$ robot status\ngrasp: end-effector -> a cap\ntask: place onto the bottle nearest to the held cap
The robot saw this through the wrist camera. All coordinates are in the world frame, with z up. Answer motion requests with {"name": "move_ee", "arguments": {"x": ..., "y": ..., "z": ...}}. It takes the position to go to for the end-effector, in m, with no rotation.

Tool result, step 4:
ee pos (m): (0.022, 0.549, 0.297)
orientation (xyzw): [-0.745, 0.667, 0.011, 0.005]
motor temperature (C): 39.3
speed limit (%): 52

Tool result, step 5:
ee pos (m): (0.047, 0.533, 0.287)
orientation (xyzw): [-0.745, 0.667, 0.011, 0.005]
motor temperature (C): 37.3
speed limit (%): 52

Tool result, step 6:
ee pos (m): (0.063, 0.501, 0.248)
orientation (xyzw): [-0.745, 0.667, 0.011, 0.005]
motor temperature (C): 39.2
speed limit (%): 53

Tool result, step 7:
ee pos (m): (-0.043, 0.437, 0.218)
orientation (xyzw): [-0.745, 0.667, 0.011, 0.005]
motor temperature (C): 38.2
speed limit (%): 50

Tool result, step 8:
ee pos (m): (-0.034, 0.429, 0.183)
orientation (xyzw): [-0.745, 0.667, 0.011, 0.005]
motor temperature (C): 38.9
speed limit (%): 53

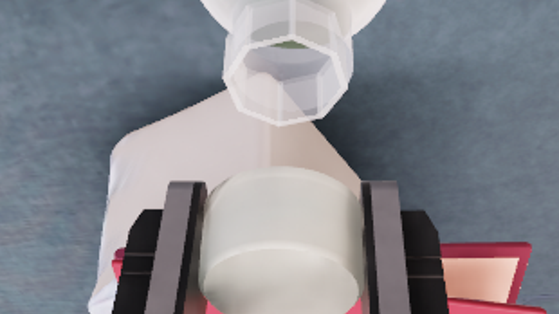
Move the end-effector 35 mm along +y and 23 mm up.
{"name": "move_ee", "arguments": {"x": -0.034, "y": 0.464, "z": 0.206}}
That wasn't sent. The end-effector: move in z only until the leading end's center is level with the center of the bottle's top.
{"name": "move_ee", "arguments": {"x": -0.034, "y": 0.429, "z": 0.157}}
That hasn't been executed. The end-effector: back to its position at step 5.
{"name": "move_ee", "arguments": {"x": 0.047, "y": 0.533, "z": 0.287}}
